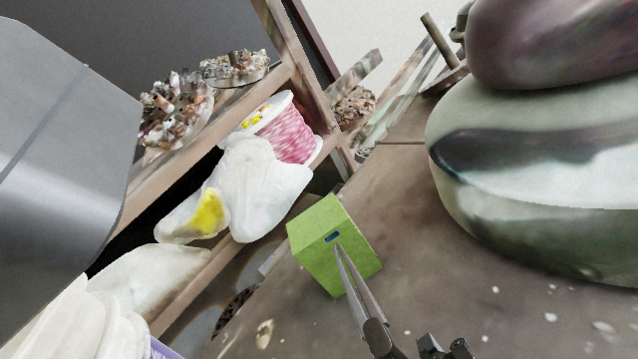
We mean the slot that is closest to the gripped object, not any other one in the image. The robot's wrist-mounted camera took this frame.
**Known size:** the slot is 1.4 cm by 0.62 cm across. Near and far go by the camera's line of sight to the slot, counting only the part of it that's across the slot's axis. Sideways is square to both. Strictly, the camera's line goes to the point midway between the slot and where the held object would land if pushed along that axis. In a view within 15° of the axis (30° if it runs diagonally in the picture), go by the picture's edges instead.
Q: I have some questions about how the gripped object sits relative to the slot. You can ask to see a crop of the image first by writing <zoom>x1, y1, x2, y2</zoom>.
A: <zoom>300, 190, 400, 290</zoom>
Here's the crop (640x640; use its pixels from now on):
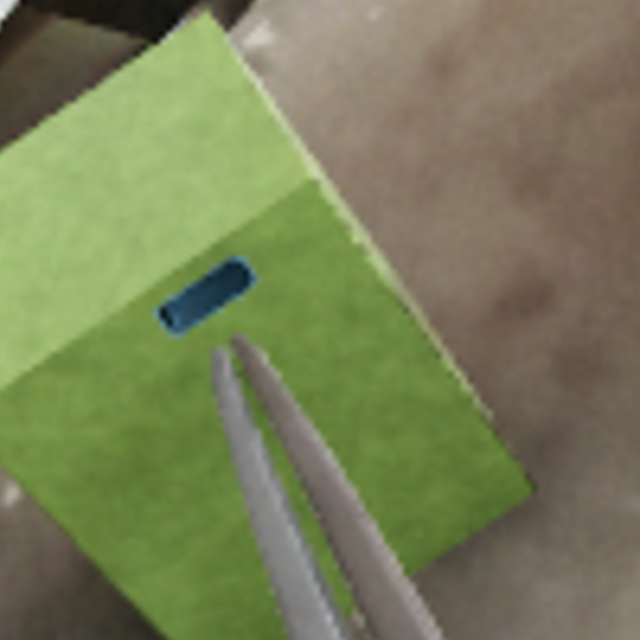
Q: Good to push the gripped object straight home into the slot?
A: No. Tilt the gripped object's rear end 4 degrees nearer to the camera, pivoting on its leading end. Shift the gripped object 2.1 mm nearer to the camera. Then guide it straight in.
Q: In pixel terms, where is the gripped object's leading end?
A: (227, 347)
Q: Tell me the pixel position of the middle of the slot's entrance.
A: (206, 296)
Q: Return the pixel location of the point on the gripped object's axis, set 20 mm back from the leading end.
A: (276, 451)
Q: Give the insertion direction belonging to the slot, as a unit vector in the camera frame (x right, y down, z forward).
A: [-0.23, -0.40, 0.89]
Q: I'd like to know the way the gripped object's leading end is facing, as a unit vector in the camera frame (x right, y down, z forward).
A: [-0.26, -0.46, 0.85]
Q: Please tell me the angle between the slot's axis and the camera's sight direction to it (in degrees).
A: 40
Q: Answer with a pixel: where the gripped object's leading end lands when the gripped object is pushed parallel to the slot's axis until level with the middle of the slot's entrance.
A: (209, 307)
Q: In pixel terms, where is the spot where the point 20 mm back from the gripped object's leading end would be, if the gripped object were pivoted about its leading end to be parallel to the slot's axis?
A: (273, 443)
